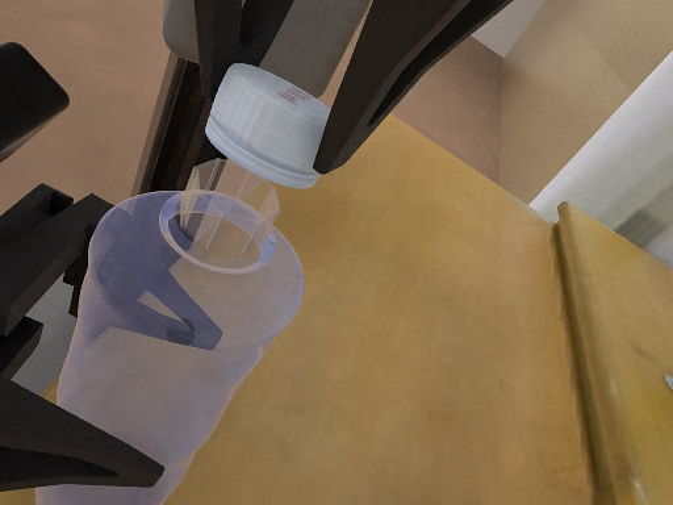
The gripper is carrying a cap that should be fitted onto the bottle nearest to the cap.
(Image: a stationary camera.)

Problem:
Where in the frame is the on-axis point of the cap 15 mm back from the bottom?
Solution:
[286, 106]
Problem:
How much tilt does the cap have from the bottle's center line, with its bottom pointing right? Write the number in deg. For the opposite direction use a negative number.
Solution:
-1
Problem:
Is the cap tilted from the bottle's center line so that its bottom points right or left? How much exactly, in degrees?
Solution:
left, 1°
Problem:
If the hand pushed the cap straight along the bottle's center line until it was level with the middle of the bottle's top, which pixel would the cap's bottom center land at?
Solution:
[241, 199]
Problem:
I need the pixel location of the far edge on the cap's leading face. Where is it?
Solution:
[267, 141]
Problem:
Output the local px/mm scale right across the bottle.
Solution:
3.5
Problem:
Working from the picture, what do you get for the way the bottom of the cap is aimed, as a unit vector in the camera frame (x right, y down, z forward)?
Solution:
[-0.49, 0.79, 0.38]
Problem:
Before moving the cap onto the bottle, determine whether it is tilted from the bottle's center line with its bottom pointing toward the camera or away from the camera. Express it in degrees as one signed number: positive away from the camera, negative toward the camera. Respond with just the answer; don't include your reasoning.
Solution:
-14
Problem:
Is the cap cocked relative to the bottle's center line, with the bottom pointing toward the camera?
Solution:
yes
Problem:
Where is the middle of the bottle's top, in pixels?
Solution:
[238, 189]
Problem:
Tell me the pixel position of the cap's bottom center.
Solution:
[261, 156]
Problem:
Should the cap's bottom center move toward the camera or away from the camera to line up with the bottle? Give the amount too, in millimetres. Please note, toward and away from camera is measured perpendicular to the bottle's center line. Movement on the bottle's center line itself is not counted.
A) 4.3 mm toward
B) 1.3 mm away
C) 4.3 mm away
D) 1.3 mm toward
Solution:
C
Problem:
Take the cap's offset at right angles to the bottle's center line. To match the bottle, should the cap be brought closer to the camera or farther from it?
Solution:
Farther
